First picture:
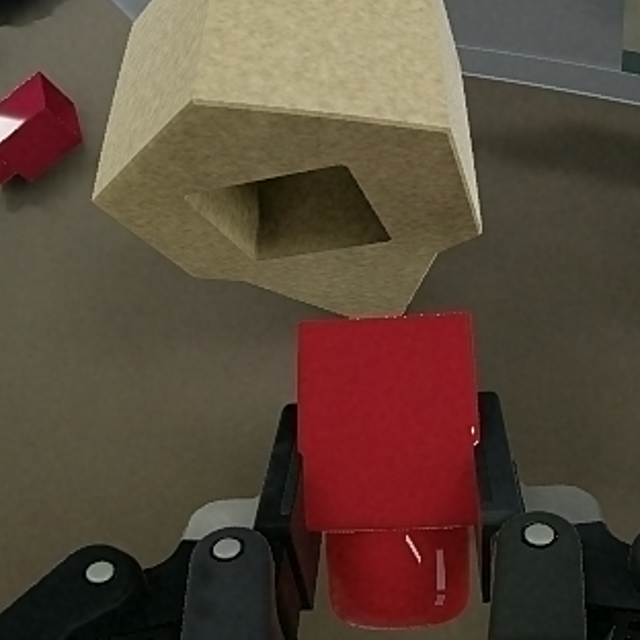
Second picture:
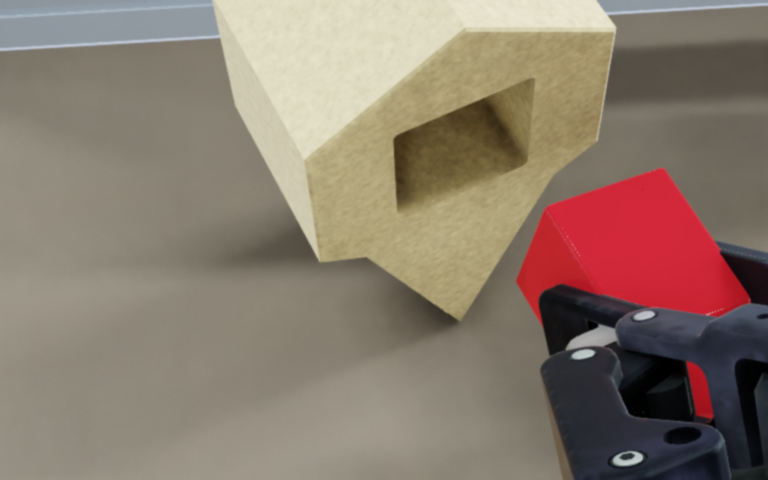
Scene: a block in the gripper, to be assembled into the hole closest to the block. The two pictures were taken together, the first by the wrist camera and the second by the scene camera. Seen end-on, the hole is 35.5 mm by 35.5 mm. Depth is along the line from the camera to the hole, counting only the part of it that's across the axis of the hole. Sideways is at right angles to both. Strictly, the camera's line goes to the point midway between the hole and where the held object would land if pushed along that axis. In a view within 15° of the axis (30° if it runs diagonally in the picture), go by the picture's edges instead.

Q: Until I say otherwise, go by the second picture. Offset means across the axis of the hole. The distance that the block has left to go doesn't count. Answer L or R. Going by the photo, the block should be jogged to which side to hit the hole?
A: L
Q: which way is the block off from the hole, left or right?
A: right
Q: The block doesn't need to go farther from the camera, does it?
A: No, it doesn't.
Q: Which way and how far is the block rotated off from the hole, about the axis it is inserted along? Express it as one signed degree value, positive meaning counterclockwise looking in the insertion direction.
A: -10.2°
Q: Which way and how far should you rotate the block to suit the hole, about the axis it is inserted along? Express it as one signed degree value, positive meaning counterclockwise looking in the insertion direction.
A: +10.2°
